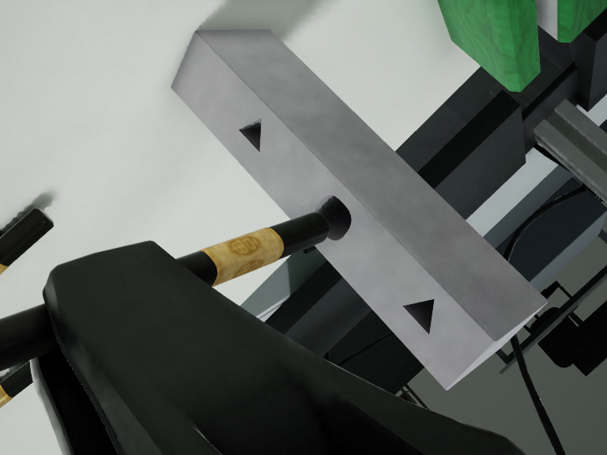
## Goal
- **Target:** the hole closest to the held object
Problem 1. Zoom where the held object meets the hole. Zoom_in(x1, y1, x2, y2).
zoom_in(200, 140, 390, 330)
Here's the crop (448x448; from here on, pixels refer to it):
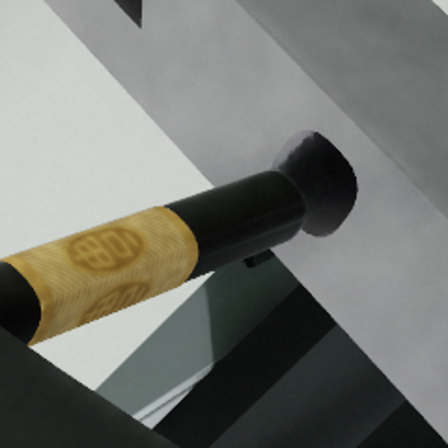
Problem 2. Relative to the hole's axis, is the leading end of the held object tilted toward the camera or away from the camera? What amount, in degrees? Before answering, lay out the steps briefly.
Leading end at (282, 204)
20 mm back along its center line: (146, 254)
If it were straight, that would be at (143, 251)
The difference has a component of 1.4 px toward the camera
At about 7.95 px/mm, that's 1.4 / 7.95 = 0.2 mm
Its rear end leans asin(0.2 / 20) = 1° that way, so its leading end points away from the camera
Answer: 1° away
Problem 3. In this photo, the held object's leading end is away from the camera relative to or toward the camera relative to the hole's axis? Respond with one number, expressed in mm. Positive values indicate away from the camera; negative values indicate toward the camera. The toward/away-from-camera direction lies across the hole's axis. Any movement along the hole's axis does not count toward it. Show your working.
Leading end at (282, 204), hole at (312, 183)
Gap along the axis ≈ 8.7 mm
Pushed straight in, it lands at (334, 185)
Its miss has a component of 20.0 px toward the camera
Scale that way ≈ 7.65 px/mm
Offset = 20.0 / 7.65 = 2.6 mm
Answer: -2.6
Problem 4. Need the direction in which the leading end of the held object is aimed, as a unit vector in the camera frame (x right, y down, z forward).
[0.62, -0.22, 0.75]
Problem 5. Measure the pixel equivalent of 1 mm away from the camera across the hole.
7.6
